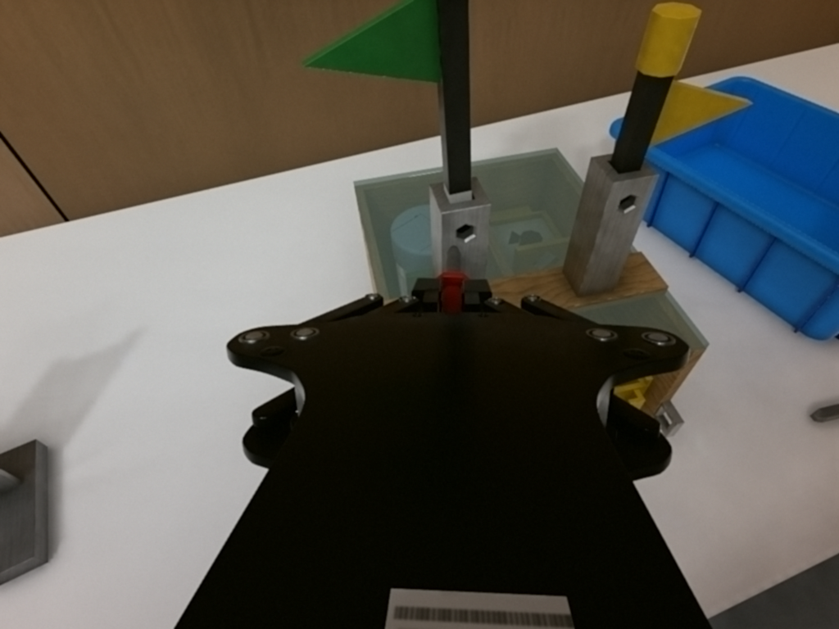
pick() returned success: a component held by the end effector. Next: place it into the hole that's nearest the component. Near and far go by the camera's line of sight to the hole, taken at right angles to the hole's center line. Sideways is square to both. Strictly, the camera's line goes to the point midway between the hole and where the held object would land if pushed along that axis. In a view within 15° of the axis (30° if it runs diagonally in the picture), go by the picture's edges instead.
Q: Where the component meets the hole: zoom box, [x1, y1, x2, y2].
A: [390, 210, 490, 310]
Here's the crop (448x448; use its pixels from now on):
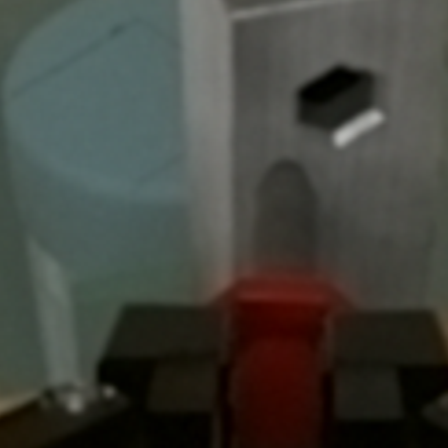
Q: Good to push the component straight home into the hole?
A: No. Swing the component's tail end 12° to the right and 14° further from the camera, pivoting on its leading end. Shift the component 6.6 mm to the right and 1.6 mm nearer to the camera. Then slide it straight in.
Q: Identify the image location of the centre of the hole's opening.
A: (338, 104)
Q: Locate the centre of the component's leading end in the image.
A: (286, 172)
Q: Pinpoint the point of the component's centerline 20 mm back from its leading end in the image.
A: (282, 304)
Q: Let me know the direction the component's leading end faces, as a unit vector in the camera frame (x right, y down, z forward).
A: [0.07, -0.65, 0.75]
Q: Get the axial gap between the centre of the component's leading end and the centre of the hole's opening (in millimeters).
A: 3.8
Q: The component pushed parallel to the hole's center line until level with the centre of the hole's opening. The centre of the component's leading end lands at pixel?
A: (275, 145)
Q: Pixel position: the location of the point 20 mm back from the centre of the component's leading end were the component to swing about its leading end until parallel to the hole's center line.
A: (347, 326)
